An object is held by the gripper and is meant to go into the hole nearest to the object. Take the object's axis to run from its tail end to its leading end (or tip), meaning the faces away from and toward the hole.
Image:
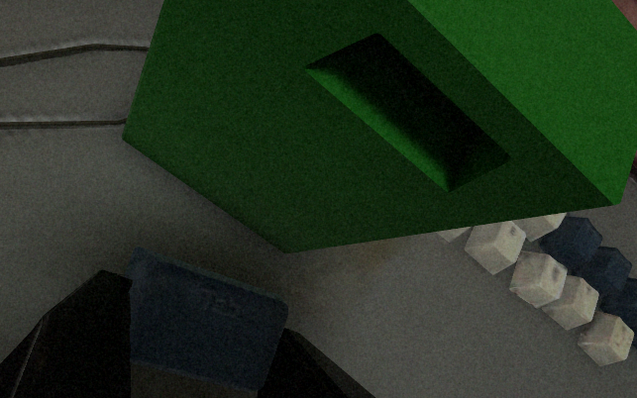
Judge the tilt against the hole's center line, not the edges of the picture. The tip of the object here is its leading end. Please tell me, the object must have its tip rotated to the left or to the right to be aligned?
To the right.

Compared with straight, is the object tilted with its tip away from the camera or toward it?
It's tilted with its tip toward the camera.

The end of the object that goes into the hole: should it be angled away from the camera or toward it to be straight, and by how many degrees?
Away from the camera, 14°

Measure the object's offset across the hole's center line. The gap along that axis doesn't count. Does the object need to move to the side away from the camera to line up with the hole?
No

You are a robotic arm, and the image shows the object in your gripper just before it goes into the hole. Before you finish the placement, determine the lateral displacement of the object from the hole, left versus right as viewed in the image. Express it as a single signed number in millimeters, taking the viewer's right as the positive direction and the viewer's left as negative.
-13.5 mm

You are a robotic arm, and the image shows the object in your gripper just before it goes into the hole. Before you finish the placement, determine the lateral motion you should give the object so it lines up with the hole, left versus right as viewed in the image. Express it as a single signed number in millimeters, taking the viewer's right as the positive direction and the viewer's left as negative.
+13.5 mm

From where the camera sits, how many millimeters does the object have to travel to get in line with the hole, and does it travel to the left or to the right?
13.5 mm, to the right
